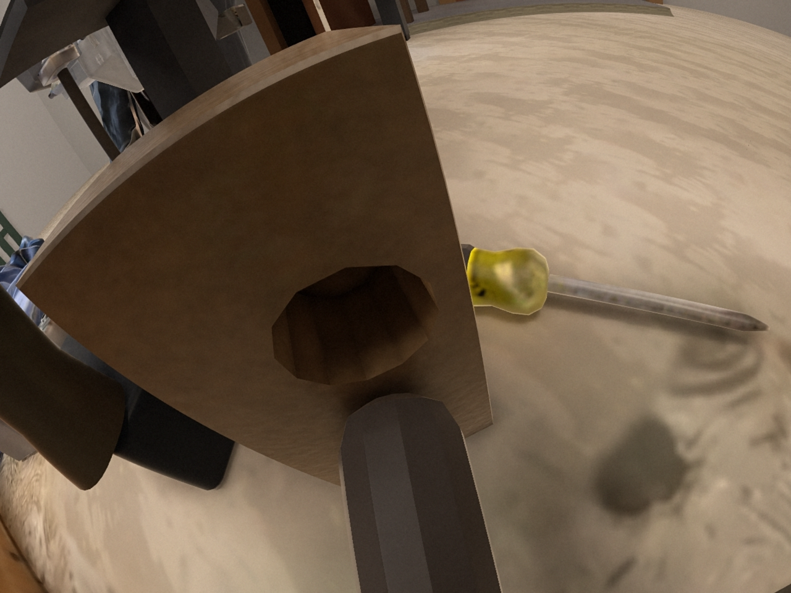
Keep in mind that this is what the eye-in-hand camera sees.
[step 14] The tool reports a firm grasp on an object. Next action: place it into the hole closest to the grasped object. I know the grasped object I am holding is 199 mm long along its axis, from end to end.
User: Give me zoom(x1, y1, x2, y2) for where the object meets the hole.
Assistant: zoom(100, 123, 570, 593)
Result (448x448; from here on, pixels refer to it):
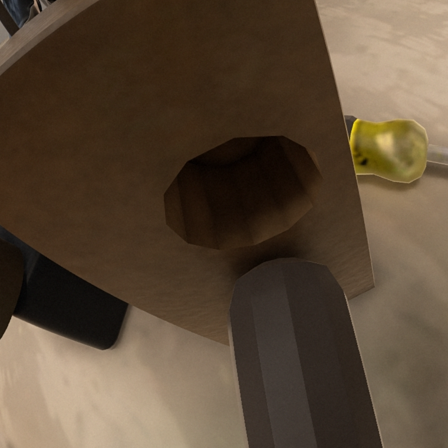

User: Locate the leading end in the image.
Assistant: [278, 269]

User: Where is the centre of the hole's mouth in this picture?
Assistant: [246, 201]

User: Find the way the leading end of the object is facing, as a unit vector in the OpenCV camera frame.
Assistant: [-0.18, -0.75, 0.64]

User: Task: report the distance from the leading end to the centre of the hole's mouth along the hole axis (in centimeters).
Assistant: 0.12 cm

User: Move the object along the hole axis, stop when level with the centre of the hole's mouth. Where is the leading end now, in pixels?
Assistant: [276, 264]

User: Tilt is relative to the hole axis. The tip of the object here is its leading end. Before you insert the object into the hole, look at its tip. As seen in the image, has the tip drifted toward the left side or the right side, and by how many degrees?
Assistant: The right side, 8.9 degrees

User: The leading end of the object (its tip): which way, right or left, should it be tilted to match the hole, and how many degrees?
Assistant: Left, 8.9°

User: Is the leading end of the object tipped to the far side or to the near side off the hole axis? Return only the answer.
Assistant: Near side

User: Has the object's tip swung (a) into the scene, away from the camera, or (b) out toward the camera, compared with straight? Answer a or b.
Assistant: b

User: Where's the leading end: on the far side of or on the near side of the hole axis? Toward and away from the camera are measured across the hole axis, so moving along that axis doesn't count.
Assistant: Far side

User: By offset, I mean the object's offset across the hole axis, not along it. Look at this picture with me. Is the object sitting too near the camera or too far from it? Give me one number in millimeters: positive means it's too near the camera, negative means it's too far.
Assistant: -22.9 mm

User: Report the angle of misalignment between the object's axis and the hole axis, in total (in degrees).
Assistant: 9.7 deg
